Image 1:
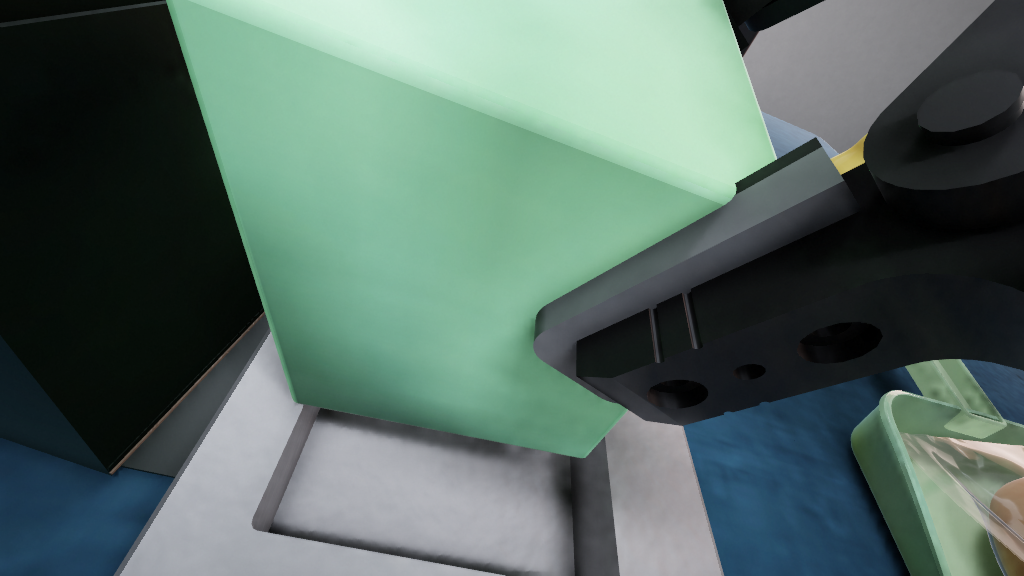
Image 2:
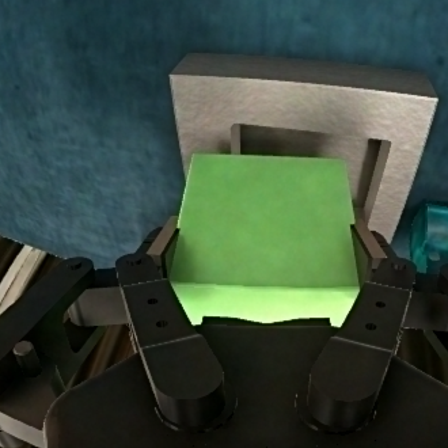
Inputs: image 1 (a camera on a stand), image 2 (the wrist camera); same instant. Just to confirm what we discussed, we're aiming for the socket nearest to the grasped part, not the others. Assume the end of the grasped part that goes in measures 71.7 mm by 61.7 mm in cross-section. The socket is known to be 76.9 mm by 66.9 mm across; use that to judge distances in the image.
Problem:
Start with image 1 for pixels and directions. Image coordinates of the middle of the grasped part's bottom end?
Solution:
[468, 303]
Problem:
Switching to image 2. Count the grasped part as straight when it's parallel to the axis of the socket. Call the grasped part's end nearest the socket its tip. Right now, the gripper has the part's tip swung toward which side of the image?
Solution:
Left
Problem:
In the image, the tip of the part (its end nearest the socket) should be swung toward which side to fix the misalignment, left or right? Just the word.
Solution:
right
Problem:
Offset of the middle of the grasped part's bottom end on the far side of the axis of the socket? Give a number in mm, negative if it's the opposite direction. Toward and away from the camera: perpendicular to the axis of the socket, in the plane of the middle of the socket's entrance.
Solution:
6.6
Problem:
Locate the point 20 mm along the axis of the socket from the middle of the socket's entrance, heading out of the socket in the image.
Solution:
[302, 213]
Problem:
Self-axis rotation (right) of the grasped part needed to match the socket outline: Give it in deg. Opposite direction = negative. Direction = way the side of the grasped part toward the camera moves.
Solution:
-1
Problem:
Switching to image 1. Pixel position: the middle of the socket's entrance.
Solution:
[472, 382]
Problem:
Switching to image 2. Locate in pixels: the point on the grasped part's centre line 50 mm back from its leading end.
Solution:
[261, 284]
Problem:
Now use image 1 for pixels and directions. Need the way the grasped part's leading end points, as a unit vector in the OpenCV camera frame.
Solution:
[-0.22, 0.66, 0.71]
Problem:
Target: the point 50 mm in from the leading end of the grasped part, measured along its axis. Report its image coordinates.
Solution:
[511, 120]
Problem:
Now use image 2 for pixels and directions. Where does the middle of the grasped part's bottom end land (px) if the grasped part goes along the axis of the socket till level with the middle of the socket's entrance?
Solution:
[268, 188]
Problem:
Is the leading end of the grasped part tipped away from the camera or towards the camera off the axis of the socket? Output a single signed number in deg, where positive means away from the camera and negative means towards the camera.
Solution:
-5
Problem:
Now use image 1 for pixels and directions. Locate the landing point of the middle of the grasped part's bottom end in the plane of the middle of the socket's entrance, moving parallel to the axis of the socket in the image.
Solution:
[461, 320]
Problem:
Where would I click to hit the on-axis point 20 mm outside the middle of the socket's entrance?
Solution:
[499, 327]
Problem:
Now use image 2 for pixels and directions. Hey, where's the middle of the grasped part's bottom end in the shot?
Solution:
[267, 196]
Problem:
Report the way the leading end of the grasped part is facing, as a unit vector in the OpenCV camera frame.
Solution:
[0.04, -0.70, 0.71]
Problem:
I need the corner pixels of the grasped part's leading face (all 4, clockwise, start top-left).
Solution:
[191, 150], [344, 157], [327, 232], [206, 226]
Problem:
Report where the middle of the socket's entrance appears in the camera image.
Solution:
[305, 184]
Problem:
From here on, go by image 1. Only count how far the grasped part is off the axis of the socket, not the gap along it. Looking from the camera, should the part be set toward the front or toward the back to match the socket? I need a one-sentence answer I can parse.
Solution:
It should be set toward the front.
